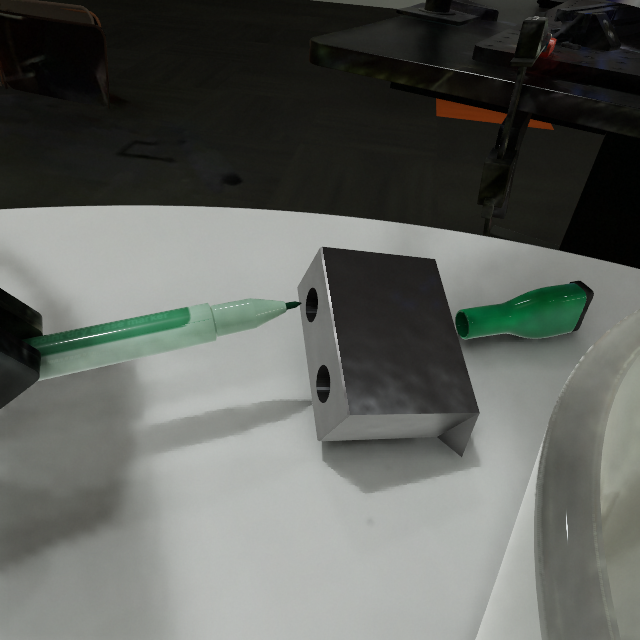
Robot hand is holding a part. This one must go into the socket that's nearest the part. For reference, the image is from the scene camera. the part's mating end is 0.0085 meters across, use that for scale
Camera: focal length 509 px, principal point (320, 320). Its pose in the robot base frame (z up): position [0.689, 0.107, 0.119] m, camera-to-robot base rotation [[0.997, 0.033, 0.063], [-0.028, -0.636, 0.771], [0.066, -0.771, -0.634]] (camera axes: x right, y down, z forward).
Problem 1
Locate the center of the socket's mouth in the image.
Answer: (311, 304)
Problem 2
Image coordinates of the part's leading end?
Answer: (302, 302)
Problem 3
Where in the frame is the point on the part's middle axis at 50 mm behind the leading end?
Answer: (110, 343)
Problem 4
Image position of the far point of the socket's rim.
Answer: (305, 304)
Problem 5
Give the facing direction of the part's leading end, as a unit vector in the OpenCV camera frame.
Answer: [0.93, -0.21, 0.29]
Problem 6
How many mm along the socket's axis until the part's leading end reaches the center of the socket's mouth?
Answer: 4.4 mm
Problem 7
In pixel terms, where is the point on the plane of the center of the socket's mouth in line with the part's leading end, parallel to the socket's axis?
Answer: (317, 303)
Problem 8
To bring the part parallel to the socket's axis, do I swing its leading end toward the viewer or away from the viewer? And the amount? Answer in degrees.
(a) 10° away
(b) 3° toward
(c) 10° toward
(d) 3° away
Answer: d
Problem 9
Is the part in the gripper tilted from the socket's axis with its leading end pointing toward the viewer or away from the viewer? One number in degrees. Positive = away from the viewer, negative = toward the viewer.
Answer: -3
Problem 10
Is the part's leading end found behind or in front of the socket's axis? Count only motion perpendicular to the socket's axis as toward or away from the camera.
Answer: In front
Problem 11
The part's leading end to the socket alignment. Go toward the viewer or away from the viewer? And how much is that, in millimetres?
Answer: Away, 4.7 mm
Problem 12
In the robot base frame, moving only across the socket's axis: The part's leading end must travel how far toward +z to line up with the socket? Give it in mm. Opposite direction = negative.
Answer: -3.0
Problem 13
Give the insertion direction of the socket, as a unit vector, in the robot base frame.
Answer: [0.95, 0.22, -0.21]
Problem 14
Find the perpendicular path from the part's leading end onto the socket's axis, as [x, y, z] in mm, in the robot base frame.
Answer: [-1.4, 3.3, -3.0]
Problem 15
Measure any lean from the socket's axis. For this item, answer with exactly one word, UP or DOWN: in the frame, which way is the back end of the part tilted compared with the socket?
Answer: DOWN
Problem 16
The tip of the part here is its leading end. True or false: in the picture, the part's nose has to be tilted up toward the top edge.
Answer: False
